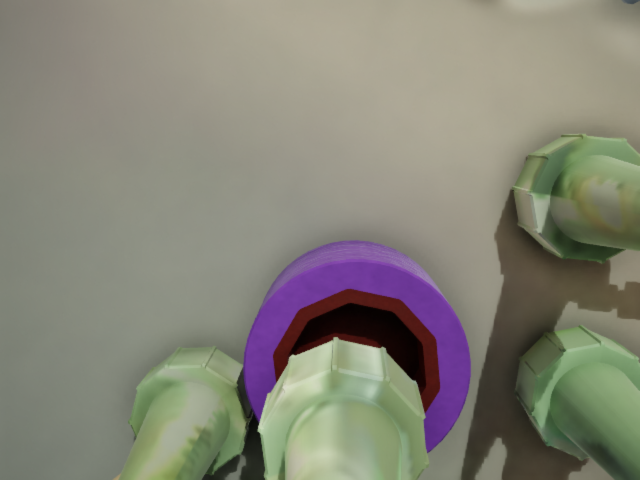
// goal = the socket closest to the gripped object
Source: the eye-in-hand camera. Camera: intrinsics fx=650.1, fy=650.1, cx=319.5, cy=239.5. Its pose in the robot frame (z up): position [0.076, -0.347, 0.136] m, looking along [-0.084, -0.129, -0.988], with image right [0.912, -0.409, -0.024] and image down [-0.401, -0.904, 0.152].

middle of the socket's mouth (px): (356, 371)
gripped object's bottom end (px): (343, 410)
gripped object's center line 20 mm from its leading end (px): (343, 461)
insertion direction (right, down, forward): [0.02, -0.15, 0.99]
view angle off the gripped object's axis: 26°
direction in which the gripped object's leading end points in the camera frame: [0.04, -0.20, 0.98]
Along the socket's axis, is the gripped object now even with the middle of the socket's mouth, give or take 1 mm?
no
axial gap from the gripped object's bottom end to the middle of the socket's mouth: 19 mm
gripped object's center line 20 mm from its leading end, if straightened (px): (345, 456)
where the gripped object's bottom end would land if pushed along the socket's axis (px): (342, 377)
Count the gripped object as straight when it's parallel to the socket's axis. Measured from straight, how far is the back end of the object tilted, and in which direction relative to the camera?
3°, away from the camera
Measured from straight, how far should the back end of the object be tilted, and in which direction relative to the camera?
3°, toward the camera
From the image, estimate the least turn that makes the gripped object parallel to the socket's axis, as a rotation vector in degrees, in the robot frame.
[-2, 2, 0]
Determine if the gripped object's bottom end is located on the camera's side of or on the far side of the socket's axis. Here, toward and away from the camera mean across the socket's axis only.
far side
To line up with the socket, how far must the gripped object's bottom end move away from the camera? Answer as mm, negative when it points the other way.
-1
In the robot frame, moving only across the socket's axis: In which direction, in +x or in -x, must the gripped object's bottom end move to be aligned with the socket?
+x
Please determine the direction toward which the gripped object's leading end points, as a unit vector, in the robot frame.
[0.03, 0.04, -1.00]
